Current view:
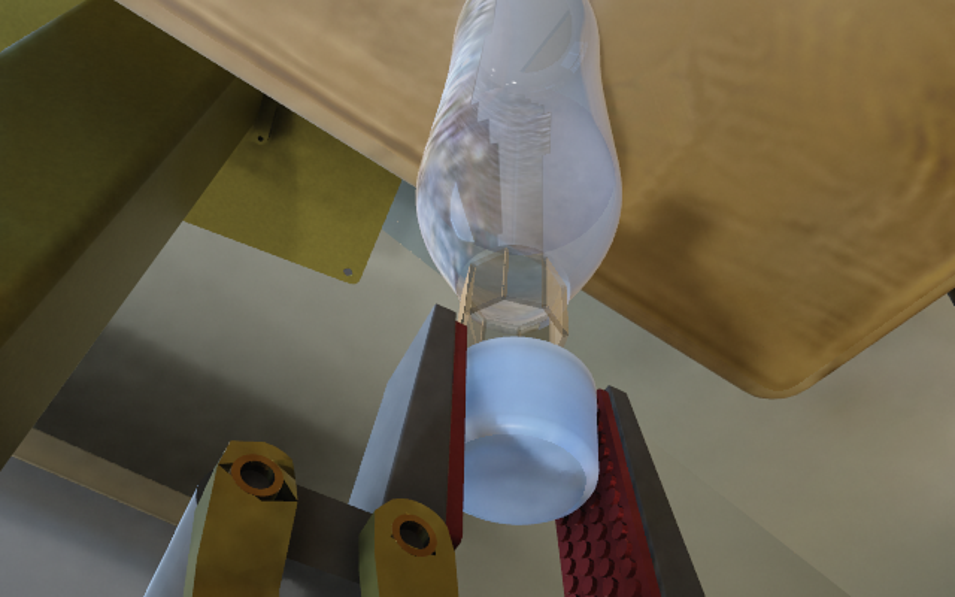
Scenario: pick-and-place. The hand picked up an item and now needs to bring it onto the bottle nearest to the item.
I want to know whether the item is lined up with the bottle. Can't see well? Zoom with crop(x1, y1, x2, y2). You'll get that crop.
crop(360, 200, 750, 590)
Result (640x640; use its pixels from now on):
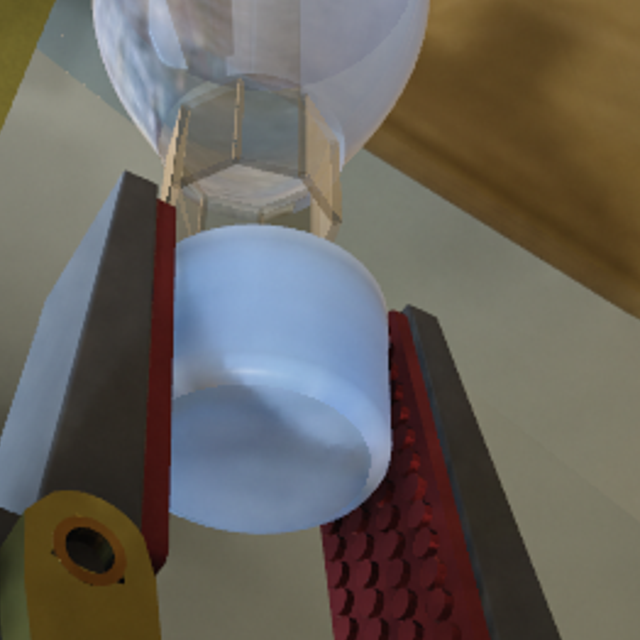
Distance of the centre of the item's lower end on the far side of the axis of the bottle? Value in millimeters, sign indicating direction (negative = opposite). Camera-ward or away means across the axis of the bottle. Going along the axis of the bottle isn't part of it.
-5
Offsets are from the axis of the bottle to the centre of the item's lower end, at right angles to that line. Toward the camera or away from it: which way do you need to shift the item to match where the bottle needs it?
Away
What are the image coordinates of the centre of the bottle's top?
(247, 230)
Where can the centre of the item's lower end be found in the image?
(258, 313)
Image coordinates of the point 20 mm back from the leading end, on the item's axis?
(252, 443)
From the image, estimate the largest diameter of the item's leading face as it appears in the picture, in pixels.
254 px
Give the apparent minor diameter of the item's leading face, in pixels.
176 px
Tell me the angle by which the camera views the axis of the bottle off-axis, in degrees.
42°
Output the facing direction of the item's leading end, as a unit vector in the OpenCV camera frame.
[0.08, -0.63, 0.77]
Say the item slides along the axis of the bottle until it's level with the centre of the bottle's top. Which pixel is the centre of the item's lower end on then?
(263, 205)
